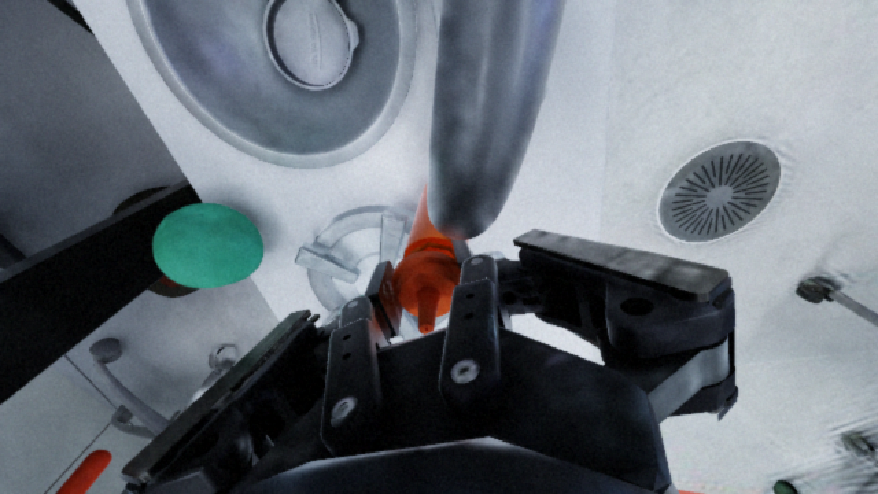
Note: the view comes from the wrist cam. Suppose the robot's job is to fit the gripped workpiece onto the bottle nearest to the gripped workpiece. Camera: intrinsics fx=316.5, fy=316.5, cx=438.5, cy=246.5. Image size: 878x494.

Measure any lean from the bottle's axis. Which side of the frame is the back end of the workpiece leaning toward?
Right
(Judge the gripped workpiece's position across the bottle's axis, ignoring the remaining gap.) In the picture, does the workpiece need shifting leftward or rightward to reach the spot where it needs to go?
It needs shifting rightward.
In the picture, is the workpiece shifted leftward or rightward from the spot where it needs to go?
It's shifted leftward.
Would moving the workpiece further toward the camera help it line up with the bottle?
No
